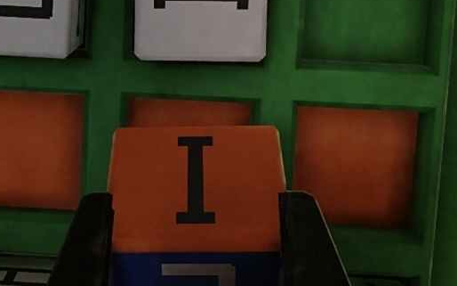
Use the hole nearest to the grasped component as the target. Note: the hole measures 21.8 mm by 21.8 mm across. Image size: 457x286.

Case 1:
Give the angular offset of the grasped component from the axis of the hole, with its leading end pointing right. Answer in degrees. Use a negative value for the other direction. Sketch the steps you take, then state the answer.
Leading end at [196, 182]
10 mm back along its center line: [197, 240]
If it were straight, that would be at [199, 204]
The difference has a component of 1.8 px left
At about 8.52 px/mm, that's 1.8 / 8.52 = 0.2 mm
Its tail end leans asin(0.2 / 10) = 1° that way, so its leading end points right
=> 1
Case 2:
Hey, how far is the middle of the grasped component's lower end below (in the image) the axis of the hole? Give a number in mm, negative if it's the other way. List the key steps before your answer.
Leading end at [196, 182], hole at [187, 163]
Gap along the axis ≈ 35.3 mm
Pushed straight in, it lands at [189, 130]
Its miss has a component of 33.8 px toward the top of the picture
Scale that way ≈ 5.69 px/mm
Offset = 33.8 / 5.69 = 5.9 mm
=> -5.9
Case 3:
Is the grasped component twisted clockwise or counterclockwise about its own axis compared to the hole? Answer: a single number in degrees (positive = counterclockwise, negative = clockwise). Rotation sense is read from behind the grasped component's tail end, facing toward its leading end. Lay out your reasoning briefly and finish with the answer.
Across its leading end, its midline runs from [119, 183] to [275, 181]
Matched to the hole, that would run from [119, 178] to [274, 186]
So it's rolled about 5° counterclockwise
=> 5
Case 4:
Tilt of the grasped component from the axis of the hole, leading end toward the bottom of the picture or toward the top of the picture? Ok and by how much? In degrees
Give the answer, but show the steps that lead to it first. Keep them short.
Leading end at [196, 182]
10 mm back along its center line: [197, 240]
If it were straight, that would be at [199, 204]
The difference has a component of 39.0 px toward the bottom of the picture
At about 8.27 px/mm, that's 39.0 / 8.27 = 4.7 mm
Its tail end leans asin(4.7 / 10) = 28° that way, so its leading end points toward the top of the picture
=> up, 28 deg
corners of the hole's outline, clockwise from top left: [122, 93], [259, 100], [250, 233], [116, 225]
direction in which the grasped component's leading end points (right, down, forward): [0.06, -0.57, 0.82]
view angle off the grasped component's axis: 43 deg
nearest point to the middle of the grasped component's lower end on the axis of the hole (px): [193, 227]
